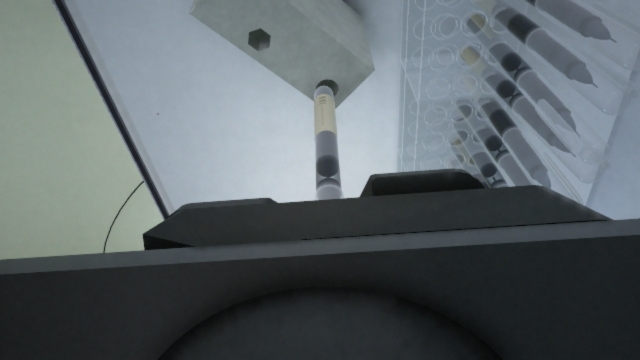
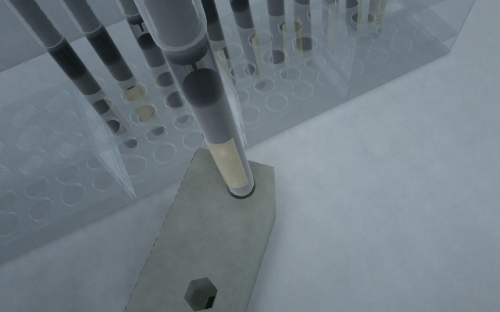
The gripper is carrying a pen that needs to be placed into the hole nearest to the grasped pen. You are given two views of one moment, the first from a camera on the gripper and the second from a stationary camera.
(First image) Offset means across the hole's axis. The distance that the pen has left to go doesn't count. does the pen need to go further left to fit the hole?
no

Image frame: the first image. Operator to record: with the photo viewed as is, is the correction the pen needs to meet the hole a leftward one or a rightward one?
Rightward

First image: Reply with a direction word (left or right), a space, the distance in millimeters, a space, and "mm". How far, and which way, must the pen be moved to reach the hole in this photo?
right 2 mm

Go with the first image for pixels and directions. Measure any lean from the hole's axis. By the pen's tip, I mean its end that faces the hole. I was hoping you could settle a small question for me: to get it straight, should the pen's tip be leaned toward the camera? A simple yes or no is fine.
Yes

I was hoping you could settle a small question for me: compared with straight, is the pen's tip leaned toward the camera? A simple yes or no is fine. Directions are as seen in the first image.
No
